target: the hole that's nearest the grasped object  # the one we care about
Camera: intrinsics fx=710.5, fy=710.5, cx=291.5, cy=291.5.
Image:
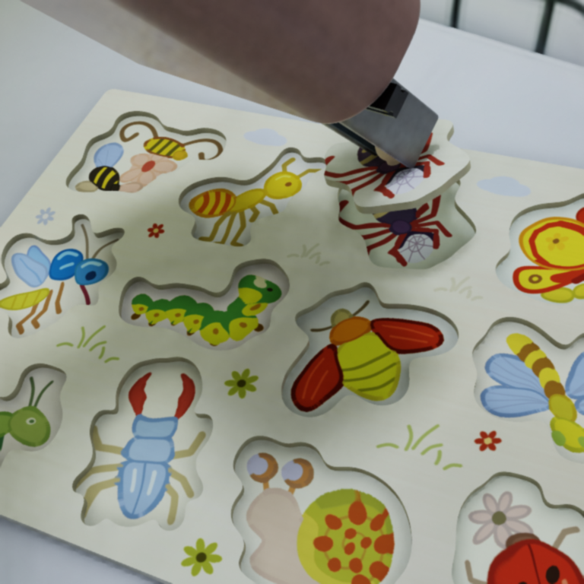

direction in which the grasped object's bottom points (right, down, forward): [0.29, 0.72, 0.63]
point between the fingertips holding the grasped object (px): (403, 135)
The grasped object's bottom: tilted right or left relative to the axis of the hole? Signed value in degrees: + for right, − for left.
11
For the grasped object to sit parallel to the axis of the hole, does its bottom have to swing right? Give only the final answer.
no
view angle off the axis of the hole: 43°
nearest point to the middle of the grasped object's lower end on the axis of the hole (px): (404, 163)
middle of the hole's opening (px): (404, 212)
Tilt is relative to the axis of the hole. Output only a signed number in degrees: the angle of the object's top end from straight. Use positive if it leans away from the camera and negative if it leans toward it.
11
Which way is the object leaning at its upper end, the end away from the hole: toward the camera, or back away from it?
Back away from it
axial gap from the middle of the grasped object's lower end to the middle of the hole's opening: 29.6 mm
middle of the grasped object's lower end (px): (393, 165)
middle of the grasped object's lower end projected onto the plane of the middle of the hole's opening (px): (393, 214)
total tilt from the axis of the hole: 16°
